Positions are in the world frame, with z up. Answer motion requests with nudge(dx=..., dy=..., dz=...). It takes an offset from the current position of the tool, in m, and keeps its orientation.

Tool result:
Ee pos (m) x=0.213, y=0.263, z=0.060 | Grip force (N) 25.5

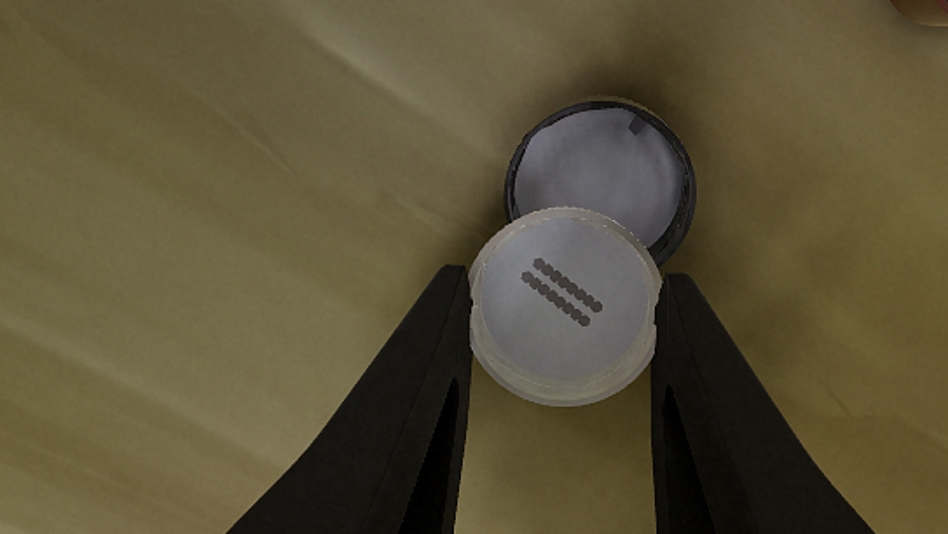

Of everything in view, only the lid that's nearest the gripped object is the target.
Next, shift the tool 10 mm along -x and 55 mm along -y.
nudge(dx=-0.010, dy=-0.055, dz=0.000)
